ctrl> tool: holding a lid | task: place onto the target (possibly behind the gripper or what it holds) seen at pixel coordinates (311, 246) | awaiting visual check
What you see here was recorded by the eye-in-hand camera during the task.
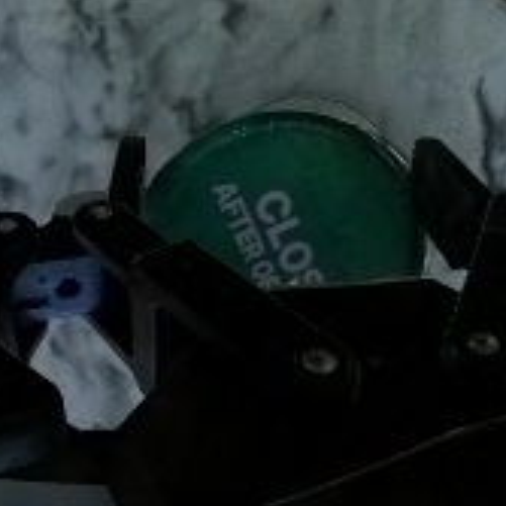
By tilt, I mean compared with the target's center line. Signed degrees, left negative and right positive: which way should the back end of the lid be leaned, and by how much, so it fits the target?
-11°

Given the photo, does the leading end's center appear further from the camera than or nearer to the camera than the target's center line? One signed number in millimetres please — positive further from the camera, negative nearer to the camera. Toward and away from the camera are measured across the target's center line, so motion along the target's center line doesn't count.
-6

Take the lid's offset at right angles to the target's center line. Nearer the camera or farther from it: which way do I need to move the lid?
Farther from it.

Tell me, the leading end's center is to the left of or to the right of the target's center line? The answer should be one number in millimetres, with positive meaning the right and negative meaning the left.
-10

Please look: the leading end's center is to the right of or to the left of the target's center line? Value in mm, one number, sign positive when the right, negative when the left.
-10
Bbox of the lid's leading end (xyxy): [128, 108, 417, 386]
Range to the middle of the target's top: 19.9 cm
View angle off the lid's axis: 22°

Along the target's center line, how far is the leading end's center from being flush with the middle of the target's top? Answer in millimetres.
Can't tell exactly at this size: probably 5 to 26 mm. A closer look would settle it.
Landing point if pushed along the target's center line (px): (279, 232)
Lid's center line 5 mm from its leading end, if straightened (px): (278, 265)
